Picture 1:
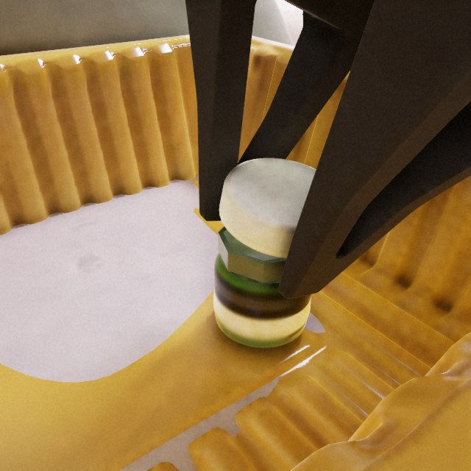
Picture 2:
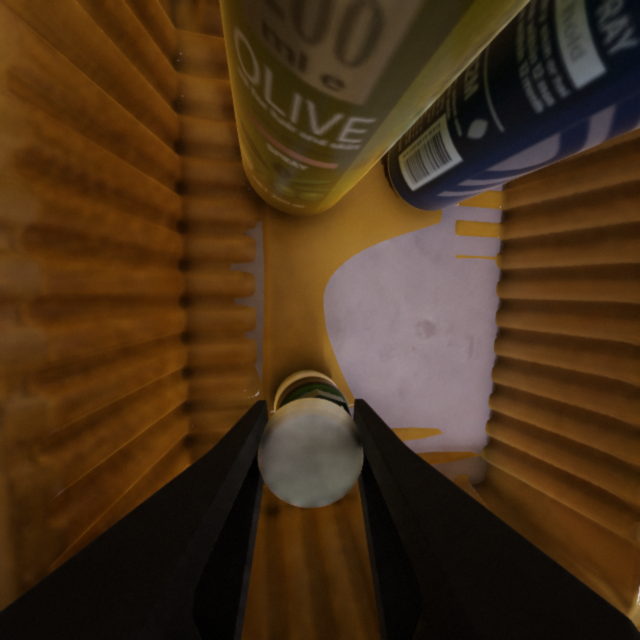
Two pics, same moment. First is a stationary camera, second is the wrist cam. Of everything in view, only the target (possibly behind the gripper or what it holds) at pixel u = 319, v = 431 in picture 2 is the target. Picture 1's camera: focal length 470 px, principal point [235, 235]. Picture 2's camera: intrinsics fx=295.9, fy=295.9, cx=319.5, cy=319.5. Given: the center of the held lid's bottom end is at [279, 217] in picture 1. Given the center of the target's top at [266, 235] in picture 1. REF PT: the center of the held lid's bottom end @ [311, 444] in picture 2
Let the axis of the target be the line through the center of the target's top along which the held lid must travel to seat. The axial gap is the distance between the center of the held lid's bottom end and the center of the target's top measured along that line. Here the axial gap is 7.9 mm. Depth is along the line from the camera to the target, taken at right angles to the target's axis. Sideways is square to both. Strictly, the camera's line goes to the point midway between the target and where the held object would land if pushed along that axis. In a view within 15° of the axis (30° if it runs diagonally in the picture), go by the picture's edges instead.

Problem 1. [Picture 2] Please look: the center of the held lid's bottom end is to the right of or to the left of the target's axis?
Left
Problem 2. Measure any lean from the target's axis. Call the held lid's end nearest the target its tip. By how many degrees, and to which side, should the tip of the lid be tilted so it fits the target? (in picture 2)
11.3° to the left
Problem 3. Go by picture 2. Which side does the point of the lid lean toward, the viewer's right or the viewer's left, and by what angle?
The viewer's right, 11.3°
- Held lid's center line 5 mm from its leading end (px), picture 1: [283, 202]
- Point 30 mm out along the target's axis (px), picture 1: [271, 133]
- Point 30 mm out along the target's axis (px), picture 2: [343, 484]
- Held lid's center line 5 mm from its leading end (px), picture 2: [310, 453]
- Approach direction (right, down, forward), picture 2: [-0.21, -0.09, 0.97]
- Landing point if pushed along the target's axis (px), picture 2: [307, 433]
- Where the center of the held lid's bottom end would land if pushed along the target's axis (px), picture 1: [277, 242]
